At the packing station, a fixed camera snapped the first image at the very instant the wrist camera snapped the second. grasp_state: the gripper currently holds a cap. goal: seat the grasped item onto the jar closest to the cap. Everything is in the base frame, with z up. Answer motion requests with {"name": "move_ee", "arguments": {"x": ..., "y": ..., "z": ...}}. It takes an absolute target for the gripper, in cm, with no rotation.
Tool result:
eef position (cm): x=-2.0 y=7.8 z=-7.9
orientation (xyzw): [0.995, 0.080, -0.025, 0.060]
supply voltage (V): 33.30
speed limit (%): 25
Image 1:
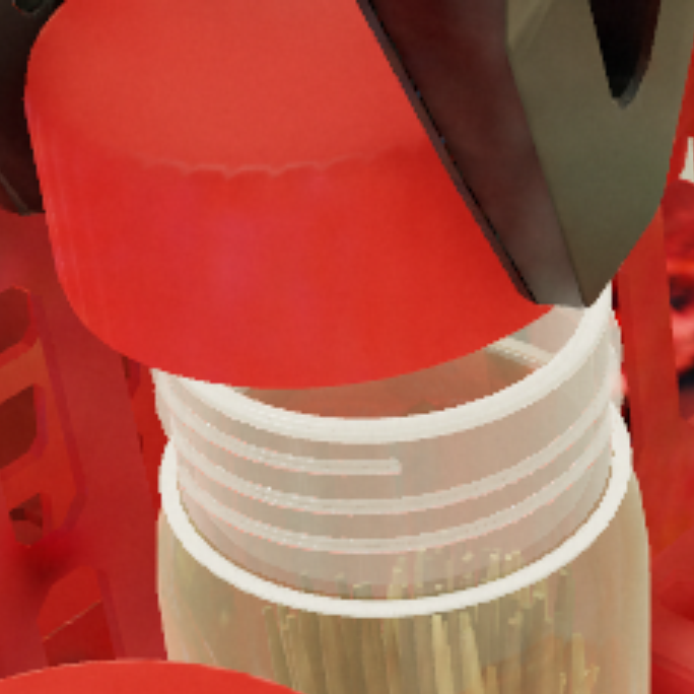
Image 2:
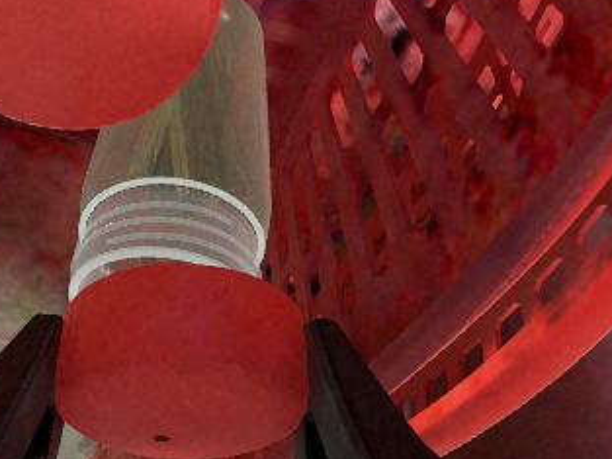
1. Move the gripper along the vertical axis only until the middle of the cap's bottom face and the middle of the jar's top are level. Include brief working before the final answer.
Now at x=-2.0 y=7.8 z=-7.9
Move by x=0.0 y=0.0 z=-0.4
x: -2.0 + 0.0 = -2.0
y: 7.8 + 0.0 = 7.8
z: -7.9 - 0.4 = -8.3
Final answer: {"name": "move_ee", "arguments": {"x": -2.0, "y": 7.8, "z": -8.3}}
